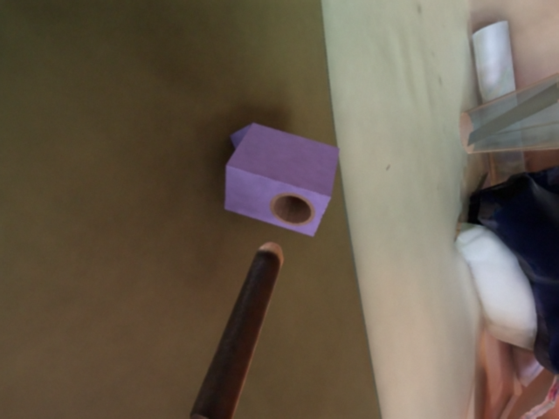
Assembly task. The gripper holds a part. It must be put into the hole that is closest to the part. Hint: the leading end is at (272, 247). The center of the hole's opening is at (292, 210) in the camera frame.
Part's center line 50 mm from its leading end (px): (224, 380)
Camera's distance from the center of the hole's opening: 12.4 cm
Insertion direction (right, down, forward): [0.25, -0.70, 0.67]
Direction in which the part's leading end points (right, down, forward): [0.27, -0.69, 0.67]
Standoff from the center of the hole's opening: 18.9 mm
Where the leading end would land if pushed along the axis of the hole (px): (283, 215)
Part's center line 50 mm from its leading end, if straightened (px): (228, 381)
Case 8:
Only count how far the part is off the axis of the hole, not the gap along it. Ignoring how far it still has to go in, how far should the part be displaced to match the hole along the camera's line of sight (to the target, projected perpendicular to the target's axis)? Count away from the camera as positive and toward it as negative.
-5.3 mm
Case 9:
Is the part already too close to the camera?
No
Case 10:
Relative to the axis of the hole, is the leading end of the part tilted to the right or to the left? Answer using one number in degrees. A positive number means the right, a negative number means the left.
1
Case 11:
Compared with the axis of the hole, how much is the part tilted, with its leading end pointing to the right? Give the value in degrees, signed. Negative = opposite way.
1
